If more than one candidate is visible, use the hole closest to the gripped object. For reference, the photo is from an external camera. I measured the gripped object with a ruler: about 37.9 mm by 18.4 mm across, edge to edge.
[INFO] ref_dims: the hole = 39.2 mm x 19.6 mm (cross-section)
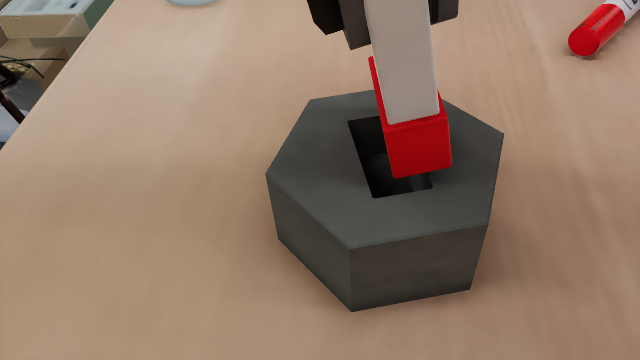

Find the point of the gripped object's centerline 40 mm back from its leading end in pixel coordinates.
(395, 30)

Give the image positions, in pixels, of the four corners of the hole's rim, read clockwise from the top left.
(346, 120), (398, 112), (433, 188), (372, 198)

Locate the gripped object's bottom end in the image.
(412, 133)

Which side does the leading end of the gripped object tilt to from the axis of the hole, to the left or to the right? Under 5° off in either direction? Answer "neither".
Right

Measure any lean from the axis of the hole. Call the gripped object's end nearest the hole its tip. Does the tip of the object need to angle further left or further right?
Further left

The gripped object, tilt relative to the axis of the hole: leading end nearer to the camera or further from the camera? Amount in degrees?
Further, 3°

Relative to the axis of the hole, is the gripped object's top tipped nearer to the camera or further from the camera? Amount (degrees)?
Nearer, 3°

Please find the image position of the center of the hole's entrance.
(386, 152)

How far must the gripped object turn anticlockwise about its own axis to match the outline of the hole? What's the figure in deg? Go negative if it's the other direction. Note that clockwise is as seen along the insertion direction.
7

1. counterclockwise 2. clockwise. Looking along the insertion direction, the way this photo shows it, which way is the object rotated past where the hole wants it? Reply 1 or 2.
2

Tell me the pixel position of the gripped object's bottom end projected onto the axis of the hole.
(387, 139)

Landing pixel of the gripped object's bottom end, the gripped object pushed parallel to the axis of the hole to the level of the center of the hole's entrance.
(411, 145)

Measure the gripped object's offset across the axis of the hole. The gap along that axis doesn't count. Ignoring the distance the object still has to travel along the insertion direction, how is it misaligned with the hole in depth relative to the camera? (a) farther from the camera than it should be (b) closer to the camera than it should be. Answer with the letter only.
a

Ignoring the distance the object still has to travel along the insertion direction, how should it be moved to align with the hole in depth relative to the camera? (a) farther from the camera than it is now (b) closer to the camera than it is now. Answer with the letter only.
b

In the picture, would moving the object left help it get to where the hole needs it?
Yes

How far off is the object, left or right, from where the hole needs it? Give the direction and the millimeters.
8.0 mm right

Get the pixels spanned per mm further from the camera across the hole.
2.0

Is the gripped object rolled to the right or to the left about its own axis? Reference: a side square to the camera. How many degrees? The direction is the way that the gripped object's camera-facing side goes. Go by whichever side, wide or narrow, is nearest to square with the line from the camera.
Right, 4°
